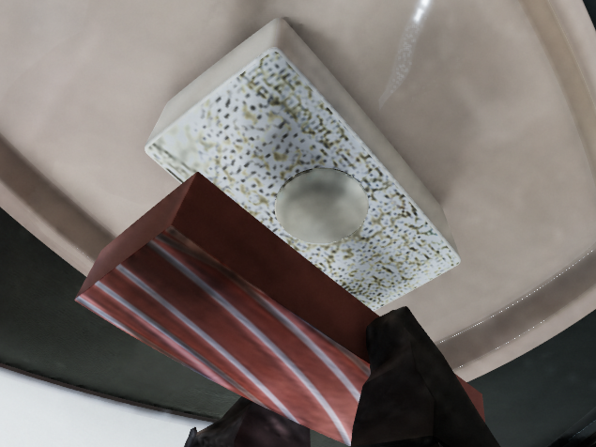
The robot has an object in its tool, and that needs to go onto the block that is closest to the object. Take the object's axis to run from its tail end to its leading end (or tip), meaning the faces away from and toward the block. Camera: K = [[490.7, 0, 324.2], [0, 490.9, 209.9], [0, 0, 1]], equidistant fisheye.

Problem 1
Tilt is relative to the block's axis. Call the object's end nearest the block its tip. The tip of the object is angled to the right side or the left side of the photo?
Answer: It is angled to the right side.
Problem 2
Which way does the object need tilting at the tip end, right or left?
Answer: Left
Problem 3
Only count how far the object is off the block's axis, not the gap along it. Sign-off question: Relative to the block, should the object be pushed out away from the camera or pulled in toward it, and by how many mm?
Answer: In toward the camera, 2.4 mm
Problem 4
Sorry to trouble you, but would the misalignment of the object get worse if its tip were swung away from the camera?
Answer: No
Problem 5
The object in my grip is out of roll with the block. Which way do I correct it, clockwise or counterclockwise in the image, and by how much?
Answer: Clockwise, by 3°.
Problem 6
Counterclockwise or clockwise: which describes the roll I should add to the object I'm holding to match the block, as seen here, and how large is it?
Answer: Clockwise, 3°.
